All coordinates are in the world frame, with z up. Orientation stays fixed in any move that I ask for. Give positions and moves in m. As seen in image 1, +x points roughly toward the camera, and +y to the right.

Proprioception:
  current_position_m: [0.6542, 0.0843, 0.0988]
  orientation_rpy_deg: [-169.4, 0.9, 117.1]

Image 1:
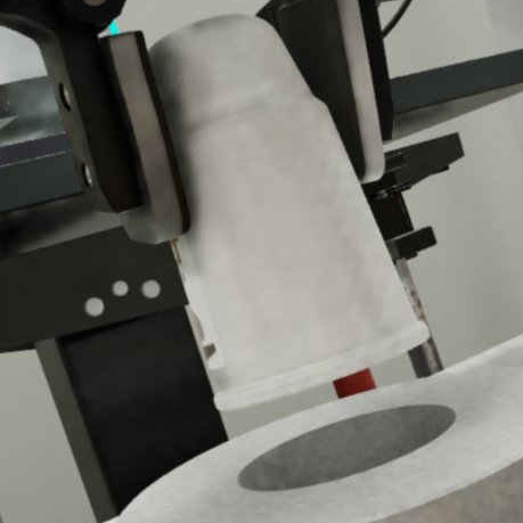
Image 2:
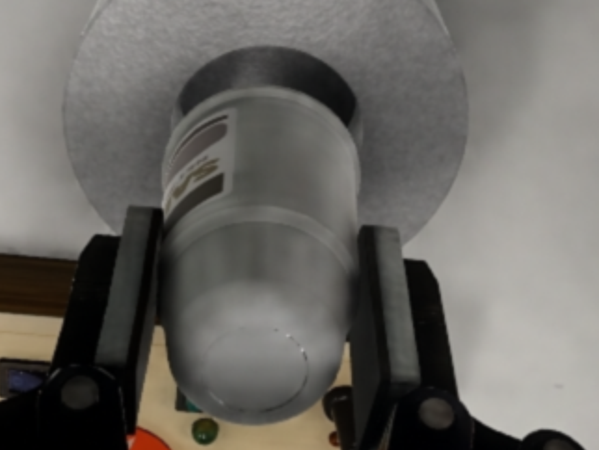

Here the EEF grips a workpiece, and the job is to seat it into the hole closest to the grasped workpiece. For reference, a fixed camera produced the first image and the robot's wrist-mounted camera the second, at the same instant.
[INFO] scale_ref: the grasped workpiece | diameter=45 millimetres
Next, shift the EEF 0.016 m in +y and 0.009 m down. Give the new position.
[0.6542, 0.1003, 0.0898]

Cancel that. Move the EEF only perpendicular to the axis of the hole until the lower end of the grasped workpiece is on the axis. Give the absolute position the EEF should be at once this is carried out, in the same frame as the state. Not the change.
[0.6519, 0.0841, 0.0988]
